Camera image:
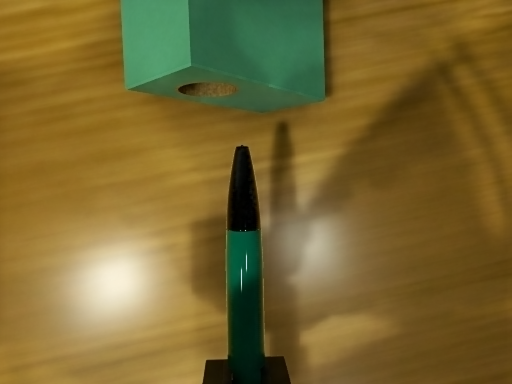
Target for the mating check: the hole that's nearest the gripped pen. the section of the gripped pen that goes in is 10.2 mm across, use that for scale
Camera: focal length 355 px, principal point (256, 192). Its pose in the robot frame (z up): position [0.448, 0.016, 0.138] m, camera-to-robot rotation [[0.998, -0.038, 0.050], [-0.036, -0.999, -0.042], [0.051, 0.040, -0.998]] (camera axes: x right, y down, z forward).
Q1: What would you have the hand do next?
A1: Shift the gripped pen 8.8 mm left and 4.8 mm to the far side. Then slide it straight in.

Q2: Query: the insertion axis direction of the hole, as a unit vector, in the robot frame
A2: [0.00, 1.00, 0.00]

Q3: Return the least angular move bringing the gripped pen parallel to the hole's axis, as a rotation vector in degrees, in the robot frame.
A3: [0, 0, 1]

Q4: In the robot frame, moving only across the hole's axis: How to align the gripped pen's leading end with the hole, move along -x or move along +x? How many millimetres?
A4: -x, 8.9 mm

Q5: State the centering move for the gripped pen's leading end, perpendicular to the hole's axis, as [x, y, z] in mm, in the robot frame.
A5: [-8.9, 0.0, -4.6]

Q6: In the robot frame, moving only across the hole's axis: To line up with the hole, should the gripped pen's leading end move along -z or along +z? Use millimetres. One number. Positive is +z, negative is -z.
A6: -4.6

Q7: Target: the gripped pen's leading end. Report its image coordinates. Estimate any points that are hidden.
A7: (242, 145)

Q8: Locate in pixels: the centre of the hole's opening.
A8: (207, 90)

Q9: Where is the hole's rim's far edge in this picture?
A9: (209, 96)

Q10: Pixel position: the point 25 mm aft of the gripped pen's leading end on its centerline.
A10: (243, 237)

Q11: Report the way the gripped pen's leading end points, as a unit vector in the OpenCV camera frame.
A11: [-0.02, -1.00, -0.05]

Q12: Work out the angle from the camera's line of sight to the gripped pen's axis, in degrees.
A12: 85°

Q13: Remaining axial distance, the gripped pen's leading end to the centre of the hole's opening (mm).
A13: 15.9 mm

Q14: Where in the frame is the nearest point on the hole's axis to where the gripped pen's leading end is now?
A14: (209, 147)

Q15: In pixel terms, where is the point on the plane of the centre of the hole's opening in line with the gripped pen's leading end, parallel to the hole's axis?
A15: (239, 85)
